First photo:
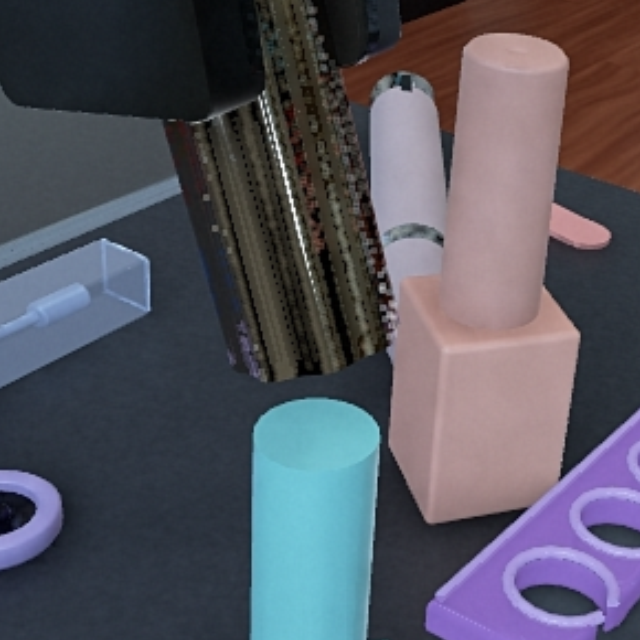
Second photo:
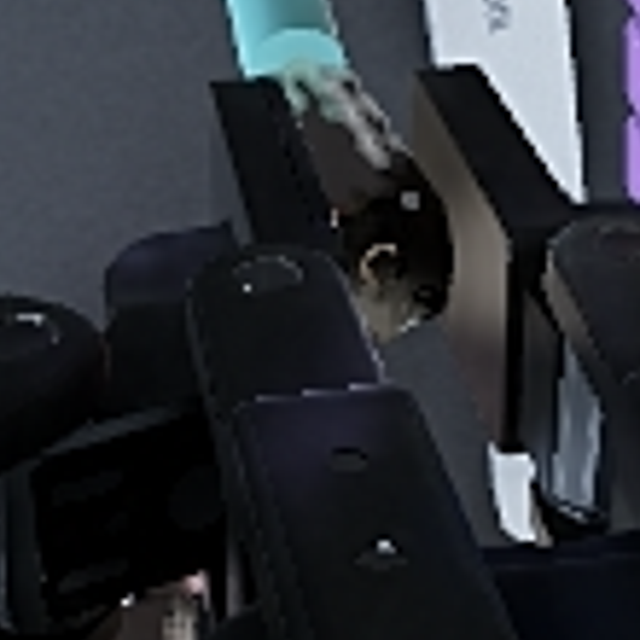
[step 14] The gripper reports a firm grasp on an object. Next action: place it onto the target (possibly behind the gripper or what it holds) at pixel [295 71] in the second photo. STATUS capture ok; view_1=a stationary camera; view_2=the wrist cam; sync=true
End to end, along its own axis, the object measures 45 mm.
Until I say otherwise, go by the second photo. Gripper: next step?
Tilt the object's back end 5° left and 19° farther from the camera, pivoting on its leading end. Then push it straight on.
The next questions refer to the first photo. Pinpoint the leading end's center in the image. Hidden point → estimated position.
[318, 345]
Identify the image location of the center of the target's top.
[317, 433]
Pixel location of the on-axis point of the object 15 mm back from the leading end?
[277, 189]
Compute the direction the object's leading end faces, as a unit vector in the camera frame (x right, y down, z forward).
[0.16, 0.93, 0.34]
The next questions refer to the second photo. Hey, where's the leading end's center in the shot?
[305, 122]
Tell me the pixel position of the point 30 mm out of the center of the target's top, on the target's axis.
[337, 234]
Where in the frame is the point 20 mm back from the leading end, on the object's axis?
[336, 178]
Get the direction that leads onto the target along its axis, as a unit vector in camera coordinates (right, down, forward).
[-0.03, -0.68, 0.73]
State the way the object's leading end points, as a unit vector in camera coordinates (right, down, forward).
[-0.01, -0.40, 0.92]
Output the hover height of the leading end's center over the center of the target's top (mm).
10.1
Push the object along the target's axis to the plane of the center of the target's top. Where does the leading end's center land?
[292, 71]
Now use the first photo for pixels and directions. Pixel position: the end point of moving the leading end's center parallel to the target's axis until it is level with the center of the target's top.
[314, 435]
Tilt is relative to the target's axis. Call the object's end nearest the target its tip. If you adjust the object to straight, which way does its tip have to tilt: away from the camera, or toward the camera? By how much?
Away from the camera, 12 degrees
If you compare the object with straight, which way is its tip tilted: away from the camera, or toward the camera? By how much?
Toward the camera, 12 degrees
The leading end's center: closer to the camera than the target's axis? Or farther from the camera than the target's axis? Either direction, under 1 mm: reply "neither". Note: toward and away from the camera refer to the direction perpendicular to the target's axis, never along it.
neither
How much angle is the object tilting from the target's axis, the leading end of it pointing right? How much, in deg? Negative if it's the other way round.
15
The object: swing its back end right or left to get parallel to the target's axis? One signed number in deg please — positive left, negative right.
-15
